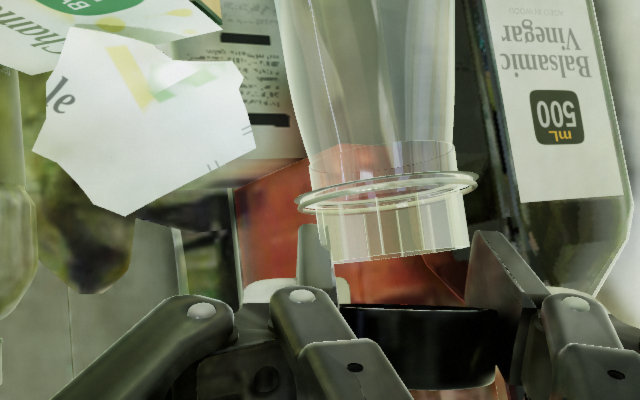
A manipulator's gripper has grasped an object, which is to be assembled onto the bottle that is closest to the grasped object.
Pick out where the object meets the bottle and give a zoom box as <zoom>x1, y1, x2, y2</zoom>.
<zoom>270, 140, 530, 400</zoom>
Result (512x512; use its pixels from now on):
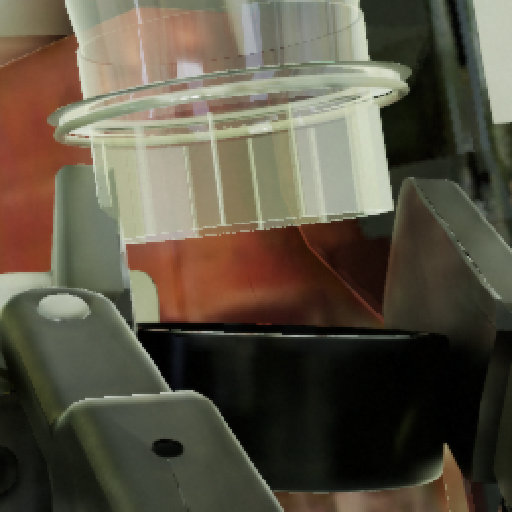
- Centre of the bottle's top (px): (243, 228)
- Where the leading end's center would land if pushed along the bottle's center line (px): (257, 226)
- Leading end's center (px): (270, 327)

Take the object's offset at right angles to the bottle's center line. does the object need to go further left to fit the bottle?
yes

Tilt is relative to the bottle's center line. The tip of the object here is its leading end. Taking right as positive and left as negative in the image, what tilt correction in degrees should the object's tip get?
-8°
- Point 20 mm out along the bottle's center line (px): (265, 398)
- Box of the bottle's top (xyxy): [101, 209, 390, 245]
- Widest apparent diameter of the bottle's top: 290 px
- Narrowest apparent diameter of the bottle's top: 9 px
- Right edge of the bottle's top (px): (390, 210)

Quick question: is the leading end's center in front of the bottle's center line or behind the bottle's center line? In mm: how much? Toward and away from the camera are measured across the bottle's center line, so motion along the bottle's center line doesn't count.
Hard to tell from this view: somewhere between 18.0 mm in front and 13.0 mm behind. A closer look or another angle would help.
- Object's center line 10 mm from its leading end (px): (268, 414)

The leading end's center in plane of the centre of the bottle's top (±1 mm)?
No
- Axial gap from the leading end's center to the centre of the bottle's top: 12.0 mm
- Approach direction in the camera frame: [-0.11, -0.99, 0.13]
